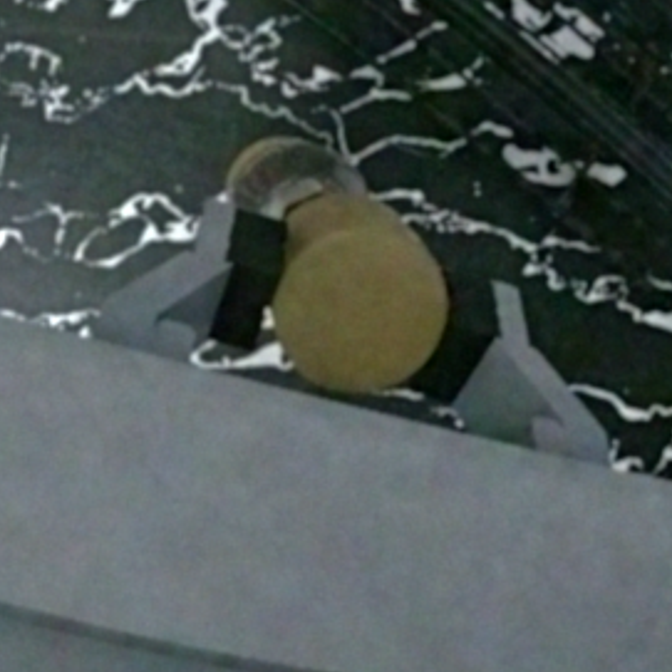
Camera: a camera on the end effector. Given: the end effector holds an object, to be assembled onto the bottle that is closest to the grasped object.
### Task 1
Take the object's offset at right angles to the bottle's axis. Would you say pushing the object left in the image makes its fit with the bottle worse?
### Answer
No
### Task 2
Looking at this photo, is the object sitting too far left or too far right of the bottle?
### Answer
It's sitting too far right.
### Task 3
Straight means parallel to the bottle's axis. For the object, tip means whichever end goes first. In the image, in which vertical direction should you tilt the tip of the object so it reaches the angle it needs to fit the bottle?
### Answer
Down
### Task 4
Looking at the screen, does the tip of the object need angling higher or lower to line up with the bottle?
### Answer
Lower
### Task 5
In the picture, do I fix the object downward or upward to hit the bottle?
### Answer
Fix it upward in the picture.
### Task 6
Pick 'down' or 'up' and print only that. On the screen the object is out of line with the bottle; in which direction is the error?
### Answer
down
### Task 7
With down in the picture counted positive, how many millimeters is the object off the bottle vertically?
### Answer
2 mm
